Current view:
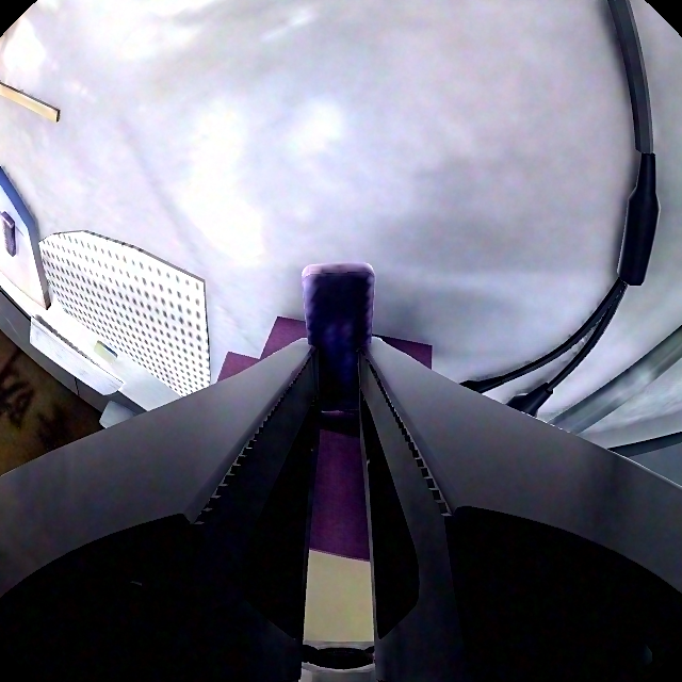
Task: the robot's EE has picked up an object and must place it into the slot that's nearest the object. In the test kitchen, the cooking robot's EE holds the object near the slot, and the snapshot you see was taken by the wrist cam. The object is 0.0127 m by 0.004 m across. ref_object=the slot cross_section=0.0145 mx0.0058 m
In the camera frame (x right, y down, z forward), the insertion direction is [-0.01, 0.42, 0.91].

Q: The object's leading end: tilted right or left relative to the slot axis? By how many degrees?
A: right, 1°
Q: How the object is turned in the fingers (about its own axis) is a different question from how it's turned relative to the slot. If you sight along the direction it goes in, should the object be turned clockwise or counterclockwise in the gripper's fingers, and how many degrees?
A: Clockwise, 4 degrees
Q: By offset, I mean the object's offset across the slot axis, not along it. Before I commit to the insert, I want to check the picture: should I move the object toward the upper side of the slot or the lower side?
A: Move it toward the lower side in the picture.
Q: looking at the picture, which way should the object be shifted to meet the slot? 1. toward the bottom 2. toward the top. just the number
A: 1
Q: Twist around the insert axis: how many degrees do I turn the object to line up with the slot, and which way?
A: 17°, clockwise
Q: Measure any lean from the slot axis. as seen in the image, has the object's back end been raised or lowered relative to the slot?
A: it's been raised.
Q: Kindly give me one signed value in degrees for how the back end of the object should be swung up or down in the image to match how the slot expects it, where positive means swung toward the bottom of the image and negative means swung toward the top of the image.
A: +24°
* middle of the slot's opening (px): [340, 422]
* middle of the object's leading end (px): [340, 405]
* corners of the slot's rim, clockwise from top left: [316, 405], [370, 417], [365, 438], [311, 426]
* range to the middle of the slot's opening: 8.3 cm
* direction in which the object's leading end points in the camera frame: [0.01, 0.75, 0.67]
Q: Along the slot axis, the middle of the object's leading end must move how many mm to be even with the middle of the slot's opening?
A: Unclear from nearly end-on: probably 0 to 6 mm. A look from the side would settle it.
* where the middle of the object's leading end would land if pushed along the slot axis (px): [340, 408]
